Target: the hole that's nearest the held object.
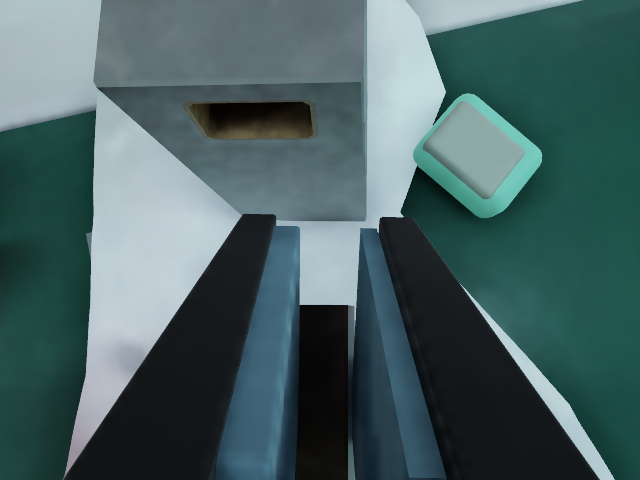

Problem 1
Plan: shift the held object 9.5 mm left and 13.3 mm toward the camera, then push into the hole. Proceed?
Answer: Not yet. Turn the held object 16° clockwise, as seen from its tail end. Then make that move, and slide it straight in.
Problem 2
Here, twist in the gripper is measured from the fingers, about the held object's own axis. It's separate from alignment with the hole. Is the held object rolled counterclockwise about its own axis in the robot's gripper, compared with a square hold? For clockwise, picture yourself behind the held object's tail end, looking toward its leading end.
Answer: yes
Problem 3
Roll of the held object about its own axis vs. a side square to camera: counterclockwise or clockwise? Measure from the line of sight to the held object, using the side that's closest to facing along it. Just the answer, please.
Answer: counterclockwise
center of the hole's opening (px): (254, 122)
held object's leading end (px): (322, 305)
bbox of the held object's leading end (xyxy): [286, 304, 357, 306]
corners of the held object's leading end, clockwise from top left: (286, 304), (346, 304), (357, 306), (300, 306)
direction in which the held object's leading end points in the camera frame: [0.02, -0.99, 0.16]
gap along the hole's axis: 21.2 mm
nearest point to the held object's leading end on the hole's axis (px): (246, 298)
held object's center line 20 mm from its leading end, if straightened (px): (318, 456)
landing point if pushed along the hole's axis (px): (325, 160)
